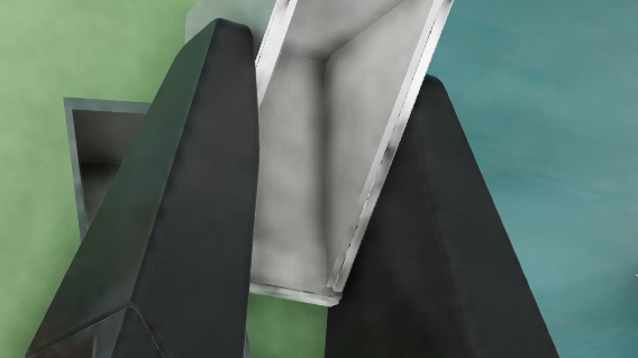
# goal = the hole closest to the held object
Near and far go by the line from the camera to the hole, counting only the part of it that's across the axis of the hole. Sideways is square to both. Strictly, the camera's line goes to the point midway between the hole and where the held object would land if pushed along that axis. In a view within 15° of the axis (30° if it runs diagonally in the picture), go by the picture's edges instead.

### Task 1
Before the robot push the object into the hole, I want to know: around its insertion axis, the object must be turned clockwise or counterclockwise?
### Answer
Counterclockwise

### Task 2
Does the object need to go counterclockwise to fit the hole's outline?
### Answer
Yes

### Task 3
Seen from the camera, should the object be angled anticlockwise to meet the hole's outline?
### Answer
Yes

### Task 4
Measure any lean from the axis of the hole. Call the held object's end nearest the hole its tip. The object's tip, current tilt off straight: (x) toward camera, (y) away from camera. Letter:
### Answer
y

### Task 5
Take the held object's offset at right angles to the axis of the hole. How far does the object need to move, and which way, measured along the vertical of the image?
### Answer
2 mm toward the top

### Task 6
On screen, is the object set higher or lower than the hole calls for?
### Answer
lower

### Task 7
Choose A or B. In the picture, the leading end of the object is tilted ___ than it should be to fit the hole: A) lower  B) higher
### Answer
B

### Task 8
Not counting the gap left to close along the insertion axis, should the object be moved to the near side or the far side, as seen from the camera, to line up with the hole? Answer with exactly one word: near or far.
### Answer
far

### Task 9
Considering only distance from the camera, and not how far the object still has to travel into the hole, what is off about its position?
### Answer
It is too close to the camera

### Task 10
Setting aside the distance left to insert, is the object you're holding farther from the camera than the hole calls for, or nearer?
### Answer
Nearer
